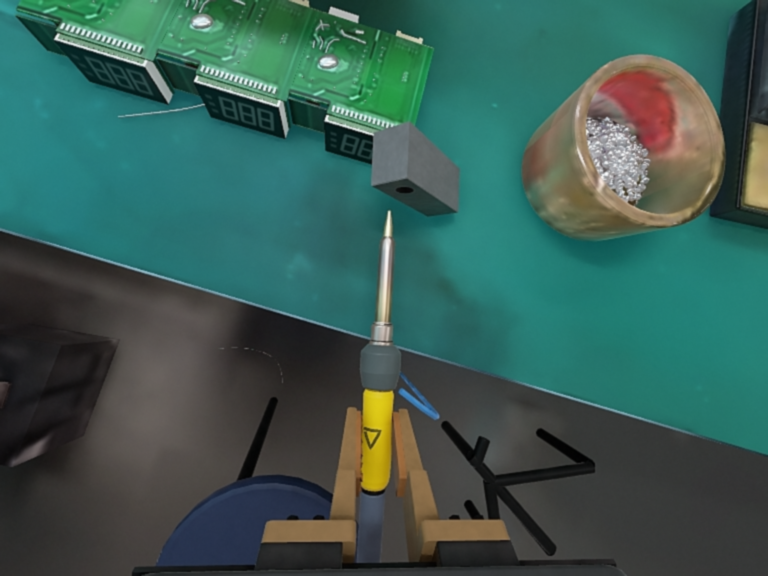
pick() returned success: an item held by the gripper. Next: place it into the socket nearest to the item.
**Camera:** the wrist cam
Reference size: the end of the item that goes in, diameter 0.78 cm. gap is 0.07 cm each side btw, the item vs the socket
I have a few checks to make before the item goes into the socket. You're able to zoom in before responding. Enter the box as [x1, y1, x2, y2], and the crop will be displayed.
[340, 160, 440, 260]
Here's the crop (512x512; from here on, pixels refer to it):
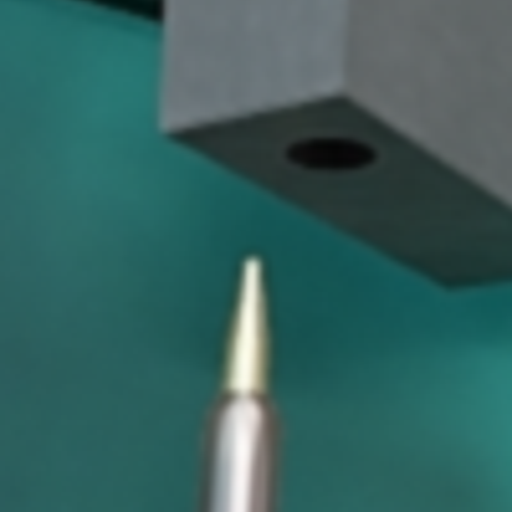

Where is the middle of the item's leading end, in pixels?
[252, 257]

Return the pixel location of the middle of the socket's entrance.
[330, 154]

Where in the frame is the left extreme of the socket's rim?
[284, 153]

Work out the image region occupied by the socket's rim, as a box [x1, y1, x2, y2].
[284, 137, 377, 170]

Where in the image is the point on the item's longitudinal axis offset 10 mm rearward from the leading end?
[246, 358]

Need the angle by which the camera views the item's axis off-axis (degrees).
73

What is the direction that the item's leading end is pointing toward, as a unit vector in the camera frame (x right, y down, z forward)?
[0.06, -1.00, 0.07]

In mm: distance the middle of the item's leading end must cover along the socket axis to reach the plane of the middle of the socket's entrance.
10.5 mm

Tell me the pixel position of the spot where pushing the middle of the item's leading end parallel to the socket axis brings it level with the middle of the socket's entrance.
[257, 153]

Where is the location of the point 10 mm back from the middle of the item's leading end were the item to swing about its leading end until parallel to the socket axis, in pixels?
[248, 358]

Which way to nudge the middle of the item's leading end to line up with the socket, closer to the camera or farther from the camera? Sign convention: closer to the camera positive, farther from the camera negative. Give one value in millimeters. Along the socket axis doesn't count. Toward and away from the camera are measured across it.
0.3

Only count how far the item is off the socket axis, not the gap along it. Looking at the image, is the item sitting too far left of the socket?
Yes

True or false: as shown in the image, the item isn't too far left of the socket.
False

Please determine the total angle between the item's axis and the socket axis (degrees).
1
